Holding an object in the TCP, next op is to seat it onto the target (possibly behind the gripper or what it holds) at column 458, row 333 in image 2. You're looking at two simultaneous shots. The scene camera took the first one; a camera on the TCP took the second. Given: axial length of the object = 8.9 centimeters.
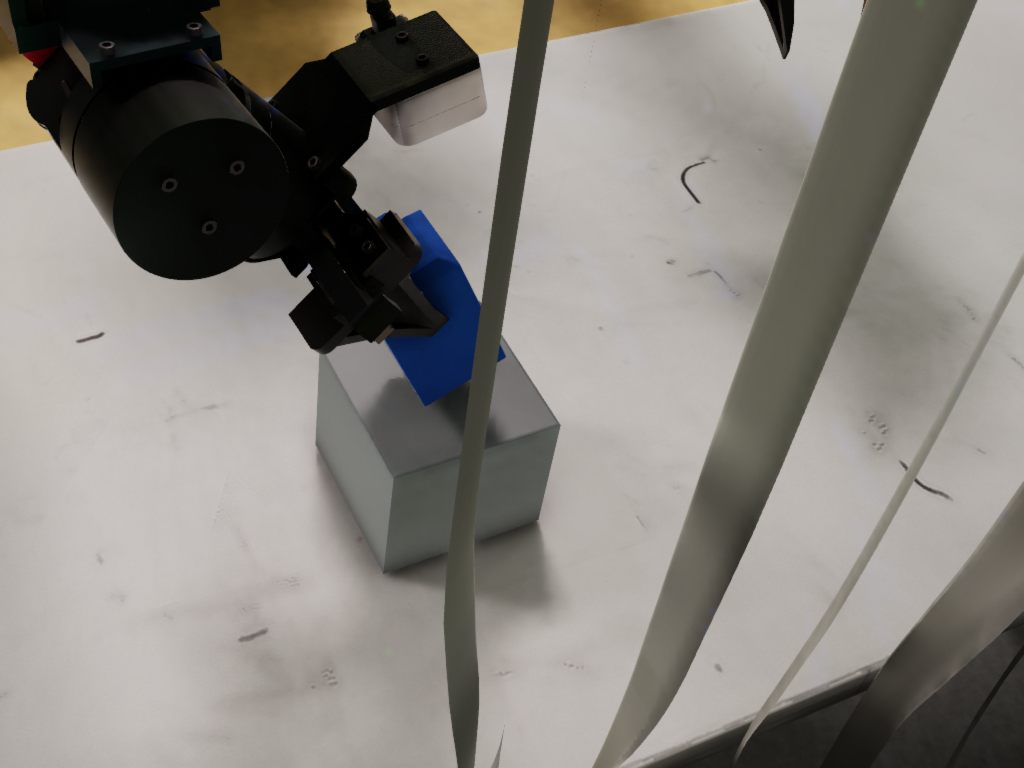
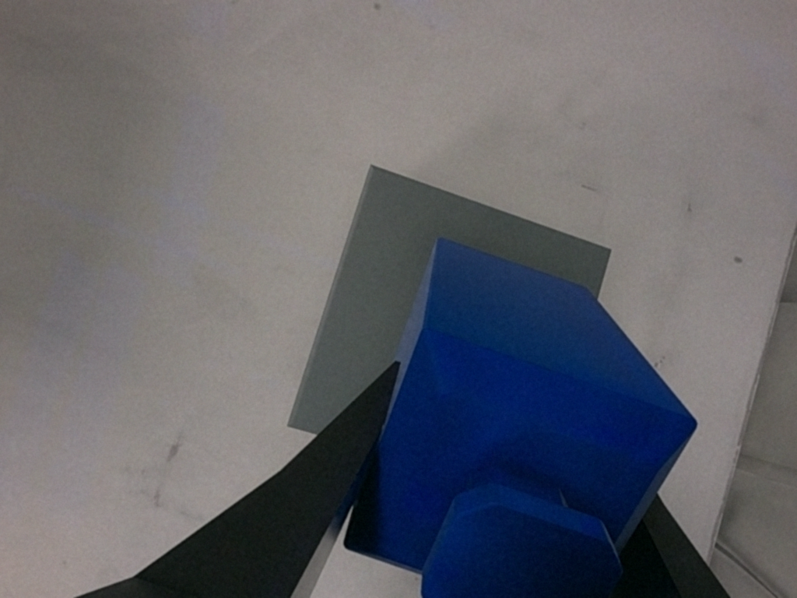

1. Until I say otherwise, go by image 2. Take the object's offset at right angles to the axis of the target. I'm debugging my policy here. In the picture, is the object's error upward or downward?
Upward

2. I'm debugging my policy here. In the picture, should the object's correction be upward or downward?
Downward

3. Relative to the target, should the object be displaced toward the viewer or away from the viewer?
Toward the viewer

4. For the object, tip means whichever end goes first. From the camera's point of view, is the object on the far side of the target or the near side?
The far side

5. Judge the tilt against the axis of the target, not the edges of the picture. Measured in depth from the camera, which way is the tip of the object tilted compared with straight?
Away from the camera

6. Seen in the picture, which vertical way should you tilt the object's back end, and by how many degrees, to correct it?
Up, 21.6°
